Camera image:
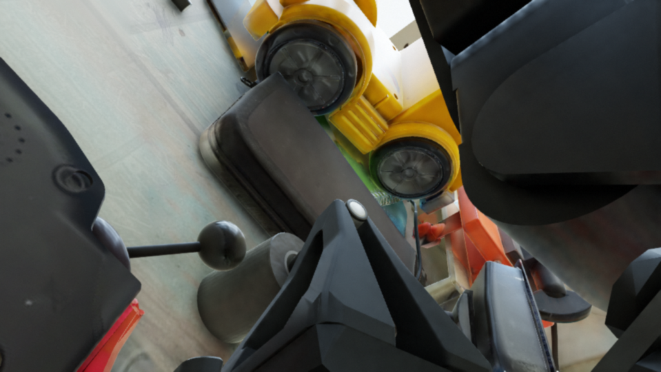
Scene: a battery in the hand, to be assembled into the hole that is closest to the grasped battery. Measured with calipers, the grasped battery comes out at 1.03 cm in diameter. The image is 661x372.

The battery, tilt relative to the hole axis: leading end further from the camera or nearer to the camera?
Further

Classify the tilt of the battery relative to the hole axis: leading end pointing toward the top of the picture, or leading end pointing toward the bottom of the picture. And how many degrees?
14 degrees down

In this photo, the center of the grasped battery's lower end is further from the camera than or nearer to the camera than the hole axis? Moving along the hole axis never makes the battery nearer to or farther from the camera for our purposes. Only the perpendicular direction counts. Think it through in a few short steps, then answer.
Leading end at [296, 271], hole at [298, 268]
Gap along the axis ≈ 1.1 mm
Pushed straight in, it lands at [294, 272]
Its miss has a component of 4.7 px nearer to the camera
Scale that way ≈ 1.29 px/mm
Offset = 4.7 / 1.29 = 3.6 mm
Answer: Nearer
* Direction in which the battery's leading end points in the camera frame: [-0.57, 0.64, 0.51]
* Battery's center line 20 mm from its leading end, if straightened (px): [332, 253]
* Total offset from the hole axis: 3.7 mm
